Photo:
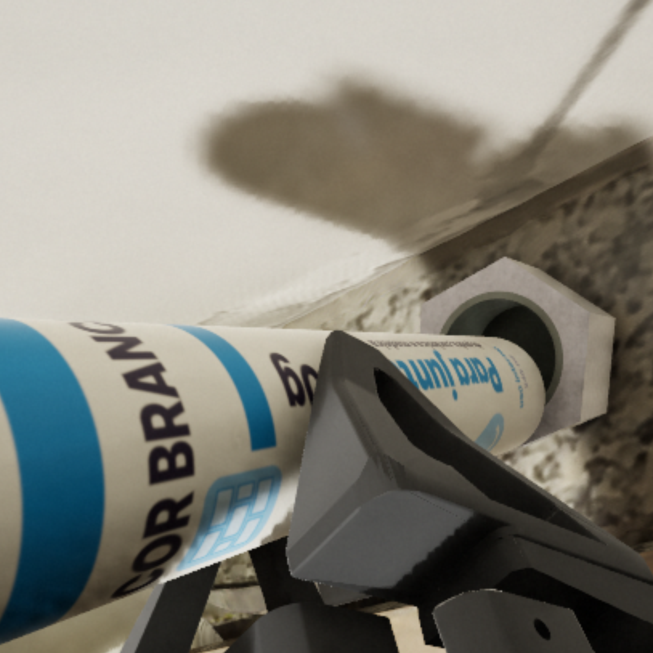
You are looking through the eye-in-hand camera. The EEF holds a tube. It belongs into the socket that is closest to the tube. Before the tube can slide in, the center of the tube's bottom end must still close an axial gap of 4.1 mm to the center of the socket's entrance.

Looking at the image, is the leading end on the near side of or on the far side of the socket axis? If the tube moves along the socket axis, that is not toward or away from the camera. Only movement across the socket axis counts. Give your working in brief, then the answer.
Leading end at (487, 395), socket at (495, 359)
Gap along the axis ≈ 4.1 mm
Pushed straight in, it lands at (491, 395)
Its miss has a component of 7.1 px to the far side
Scale that way ≈ 2.3 px/mm
Offset = 7.1 / 2.3 = 3.1 mm
So: far side
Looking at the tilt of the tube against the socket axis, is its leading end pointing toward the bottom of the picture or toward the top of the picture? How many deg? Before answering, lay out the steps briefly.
Leading end at (487, 395)
50 mm back along its center line: (433, 404)
If it were straight, that would be at (432, 402)
The difference has a component of 1.6 px toward the bottom of the picture
At about 2.94 px/mm, that's 1.6 / 2.94 = 0.5 mm
Its rear end leans asin(0.5 / 50) = 1° that way, so its leading end points toward the top of the picture
So: 1° up
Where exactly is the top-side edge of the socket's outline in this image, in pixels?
(491, 299)
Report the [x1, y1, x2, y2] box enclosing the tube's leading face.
[434, 336, 545, 453]
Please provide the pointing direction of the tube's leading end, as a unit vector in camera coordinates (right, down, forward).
[0.49, -0.03, 0.87]
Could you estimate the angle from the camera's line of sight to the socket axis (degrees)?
21
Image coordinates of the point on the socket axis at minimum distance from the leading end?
(492, 359)
